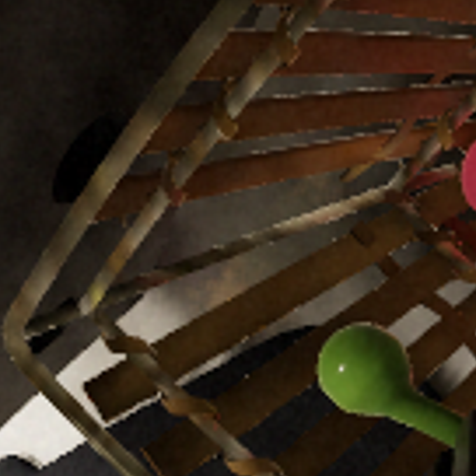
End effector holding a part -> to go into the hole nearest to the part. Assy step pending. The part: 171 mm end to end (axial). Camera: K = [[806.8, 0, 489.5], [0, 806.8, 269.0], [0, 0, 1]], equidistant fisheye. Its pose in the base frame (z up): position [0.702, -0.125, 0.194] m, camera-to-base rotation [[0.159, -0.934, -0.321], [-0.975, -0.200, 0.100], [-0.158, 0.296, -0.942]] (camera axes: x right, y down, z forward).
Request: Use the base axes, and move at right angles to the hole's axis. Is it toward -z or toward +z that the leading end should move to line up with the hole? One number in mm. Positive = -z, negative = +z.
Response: +2.8

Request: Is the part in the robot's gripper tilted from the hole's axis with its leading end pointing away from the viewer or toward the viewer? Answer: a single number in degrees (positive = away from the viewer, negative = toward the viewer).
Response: -3

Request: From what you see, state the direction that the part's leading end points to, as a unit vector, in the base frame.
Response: [0.52, 0.85, 0.03]

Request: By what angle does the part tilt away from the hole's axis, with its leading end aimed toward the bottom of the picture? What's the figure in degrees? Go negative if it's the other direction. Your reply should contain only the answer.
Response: -2

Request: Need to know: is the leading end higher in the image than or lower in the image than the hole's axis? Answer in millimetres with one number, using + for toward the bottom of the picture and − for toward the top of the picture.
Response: -2.7

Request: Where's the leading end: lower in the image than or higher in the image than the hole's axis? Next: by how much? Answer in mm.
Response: 2.7 mm higher

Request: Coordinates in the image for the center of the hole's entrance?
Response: [90, 158]

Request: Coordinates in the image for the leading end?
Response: [328, 339]

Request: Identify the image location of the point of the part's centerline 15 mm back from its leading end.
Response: [397, 397]

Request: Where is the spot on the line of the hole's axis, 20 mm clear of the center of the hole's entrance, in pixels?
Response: [168, 226]

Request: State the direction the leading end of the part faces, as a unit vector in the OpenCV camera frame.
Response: [-0.75, -0.65, -0.11]

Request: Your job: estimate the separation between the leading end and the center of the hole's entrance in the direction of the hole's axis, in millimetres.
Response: 54.5

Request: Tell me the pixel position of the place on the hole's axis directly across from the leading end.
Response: [319, 352]

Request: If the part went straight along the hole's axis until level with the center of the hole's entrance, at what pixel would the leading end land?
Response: [91, 139]

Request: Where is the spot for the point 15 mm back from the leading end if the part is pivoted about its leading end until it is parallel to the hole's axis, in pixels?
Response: [399, 396]
